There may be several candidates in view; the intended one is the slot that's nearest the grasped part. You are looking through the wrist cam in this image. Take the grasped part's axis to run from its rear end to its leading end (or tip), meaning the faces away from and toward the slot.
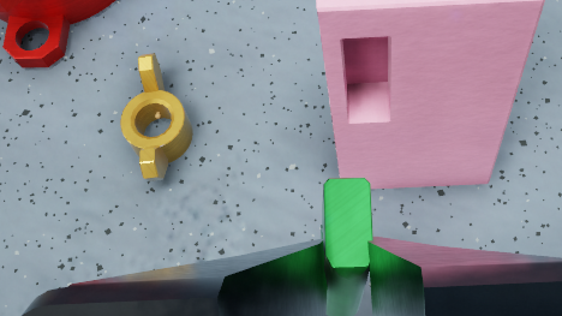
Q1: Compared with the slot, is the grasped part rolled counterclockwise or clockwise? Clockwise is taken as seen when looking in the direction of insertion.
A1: clockwise

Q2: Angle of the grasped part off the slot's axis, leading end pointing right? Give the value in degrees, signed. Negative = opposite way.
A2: 0

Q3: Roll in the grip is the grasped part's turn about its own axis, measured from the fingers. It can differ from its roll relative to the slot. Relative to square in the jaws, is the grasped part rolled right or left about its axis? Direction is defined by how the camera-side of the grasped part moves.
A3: right

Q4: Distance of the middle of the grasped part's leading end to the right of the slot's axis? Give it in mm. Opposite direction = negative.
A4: -7

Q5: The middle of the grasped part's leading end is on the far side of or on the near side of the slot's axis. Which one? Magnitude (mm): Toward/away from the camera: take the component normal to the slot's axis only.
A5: 3 mm to the near side

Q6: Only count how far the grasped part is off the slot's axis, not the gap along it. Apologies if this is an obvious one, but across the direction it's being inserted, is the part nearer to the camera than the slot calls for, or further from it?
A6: nearer

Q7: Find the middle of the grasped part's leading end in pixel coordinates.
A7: (342, 211)

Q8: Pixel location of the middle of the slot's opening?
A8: (367, 84)

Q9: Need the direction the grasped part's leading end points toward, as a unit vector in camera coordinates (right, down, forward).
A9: [-0.03, -0.89, 0.46]

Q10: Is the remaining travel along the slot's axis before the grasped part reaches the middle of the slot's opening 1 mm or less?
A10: no

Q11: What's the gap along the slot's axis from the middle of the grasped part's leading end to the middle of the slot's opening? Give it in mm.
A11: 35 mm

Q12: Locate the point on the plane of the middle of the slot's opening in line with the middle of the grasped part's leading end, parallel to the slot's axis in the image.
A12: (338, 80)
